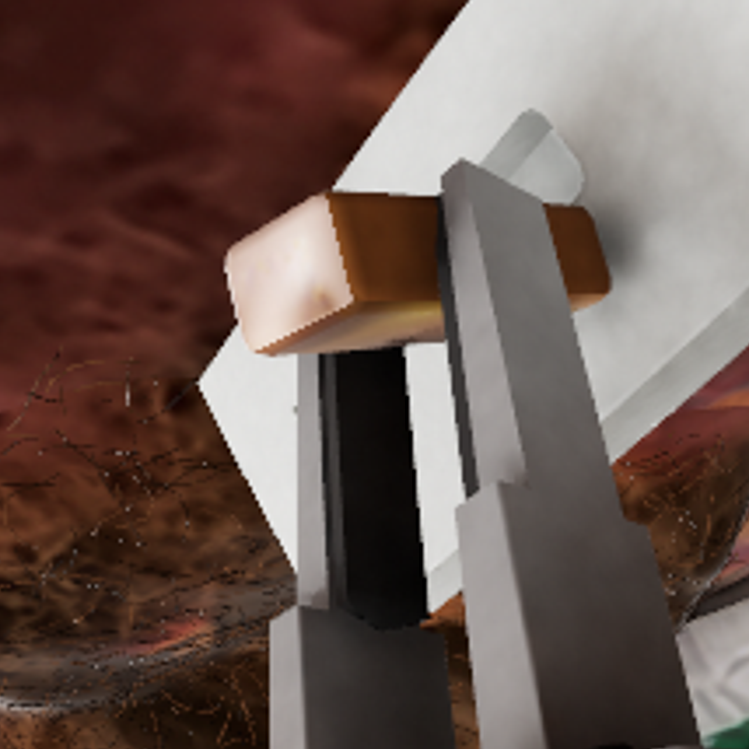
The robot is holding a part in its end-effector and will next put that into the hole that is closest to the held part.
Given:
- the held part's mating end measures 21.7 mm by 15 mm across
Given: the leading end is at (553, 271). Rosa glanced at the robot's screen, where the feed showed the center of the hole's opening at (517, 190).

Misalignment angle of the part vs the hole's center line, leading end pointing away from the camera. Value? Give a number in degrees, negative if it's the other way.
2
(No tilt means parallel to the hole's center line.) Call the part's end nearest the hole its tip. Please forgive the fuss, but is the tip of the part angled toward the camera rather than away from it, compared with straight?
No
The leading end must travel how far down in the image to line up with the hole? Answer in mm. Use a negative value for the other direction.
-13
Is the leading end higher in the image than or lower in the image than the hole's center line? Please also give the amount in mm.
13 mm lower
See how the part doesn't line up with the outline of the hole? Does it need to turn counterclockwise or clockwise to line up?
counterclockwise
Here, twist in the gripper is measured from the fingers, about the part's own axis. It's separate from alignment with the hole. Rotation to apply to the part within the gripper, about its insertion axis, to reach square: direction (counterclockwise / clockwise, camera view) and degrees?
counterclockwise, 13°
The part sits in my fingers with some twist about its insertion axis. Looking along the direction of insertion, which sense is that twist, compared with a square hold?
Clockwise
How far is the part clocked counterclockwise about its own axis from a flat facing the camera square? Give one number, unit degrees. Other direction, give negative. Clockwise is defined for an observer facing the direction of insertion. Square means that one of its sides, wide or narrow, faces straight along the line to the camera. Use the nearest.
19
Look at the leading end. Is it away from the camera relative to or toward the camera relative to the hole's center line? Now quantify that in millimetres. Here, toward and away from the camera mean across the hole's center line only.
8 mm toward
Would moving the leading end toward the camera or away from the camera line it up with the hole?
Away
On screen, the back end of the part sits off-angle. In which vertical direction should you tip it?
Down
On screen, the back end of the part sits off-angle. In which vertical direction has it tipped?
Up
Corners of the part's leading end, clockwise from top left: (492, 252), (594, 204), (621, 293), (515, 335)
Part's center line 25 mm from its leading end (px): (443, 273)
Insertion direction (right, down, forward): [0.68, -0.11, 0.73]
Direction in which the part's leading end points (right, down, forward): [0.65, -0.05, 0.76]
